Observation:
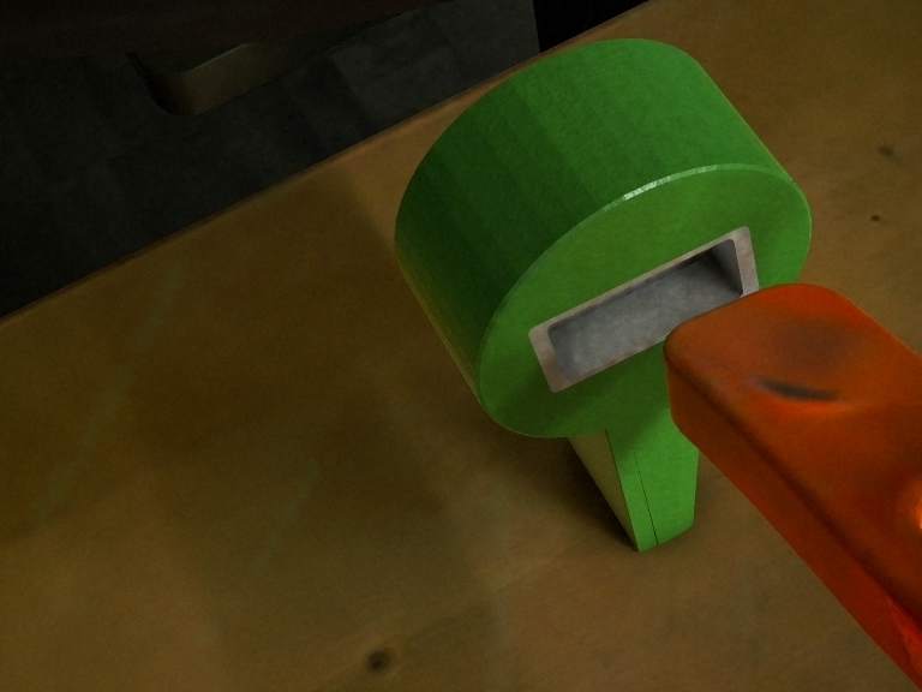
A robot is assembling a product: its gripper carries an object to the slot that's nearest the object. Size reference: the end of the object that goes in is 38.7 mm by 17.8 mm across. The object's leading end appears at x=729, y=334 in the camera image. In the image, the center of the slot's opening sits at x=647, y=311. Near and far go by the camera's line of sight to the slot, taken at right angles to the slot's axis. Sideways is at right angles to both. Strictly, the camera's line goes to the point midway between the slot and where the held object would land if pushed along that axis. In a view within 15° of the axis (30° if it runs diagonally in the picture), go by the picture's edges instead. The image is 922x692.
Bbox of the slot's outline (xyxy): [547, 239, 742, 380]
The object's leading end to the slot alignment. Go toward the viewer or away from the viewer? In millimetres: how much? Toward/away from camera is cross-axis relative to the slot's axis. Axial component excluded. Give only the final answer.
Away, 3.5 mm
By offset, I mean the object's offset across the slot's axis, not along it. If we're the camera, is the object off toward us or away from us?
toward us
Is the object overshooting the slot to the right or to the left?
right
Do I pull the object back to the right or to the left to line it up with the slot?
left
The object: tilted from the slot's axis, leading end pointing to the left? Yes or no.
Yes
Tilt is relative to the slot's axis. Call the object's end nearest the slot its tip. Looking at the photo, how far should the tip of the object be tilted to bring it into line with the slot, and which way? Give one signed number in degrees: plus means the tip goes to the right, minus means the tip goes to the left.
8°
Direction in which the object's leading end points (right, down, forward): [-0.46, -0.54, 0.71]
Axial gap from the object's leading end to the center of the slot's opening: 16.3 mm
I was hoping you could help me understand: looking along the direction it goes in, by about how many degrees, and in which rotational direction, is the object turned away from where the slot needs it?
10° clockwise
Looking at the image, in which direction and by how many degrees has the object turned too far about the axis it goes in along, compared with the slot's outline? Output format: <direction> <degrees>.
clockwise 10
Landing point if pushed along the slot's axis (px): x=685, y=273
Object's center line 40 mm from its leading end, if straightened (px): x=850, y=501
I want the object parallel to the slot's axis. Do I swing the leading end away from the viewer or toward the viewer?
Toward
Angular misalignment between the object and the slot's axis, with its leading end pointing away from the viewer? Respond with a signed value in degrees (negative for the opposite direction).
11
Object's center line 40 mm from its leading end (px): x=864, y=461
